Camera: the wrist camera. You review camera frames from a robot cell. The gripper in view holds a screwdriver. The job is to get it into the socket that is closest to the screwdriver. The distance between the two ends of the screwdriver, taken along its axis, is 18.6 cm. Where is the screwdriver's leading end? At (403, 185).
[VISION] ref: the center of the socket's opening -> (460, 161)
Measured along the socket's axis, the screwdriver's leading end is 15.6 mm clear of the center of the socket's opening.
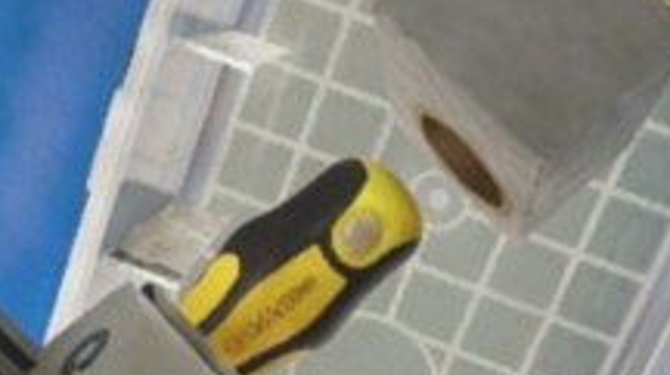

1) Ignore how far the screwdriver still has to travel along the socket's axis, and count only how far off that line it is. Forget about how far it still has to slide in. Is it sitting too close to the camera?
Yes
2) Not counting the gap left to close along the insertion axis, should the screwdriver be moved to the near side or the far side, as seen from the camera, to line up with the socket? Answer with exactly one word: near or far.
far
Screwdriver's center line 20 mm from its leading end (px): (326, 248)
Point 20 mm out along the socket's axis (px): (392, 218)
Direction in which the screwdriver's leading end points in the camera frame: [0.77, -0.62, 0.13]
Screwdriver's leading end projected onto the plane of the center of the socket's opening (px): (460, 136)
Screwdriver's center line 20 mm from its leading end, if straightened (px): (327, 248)
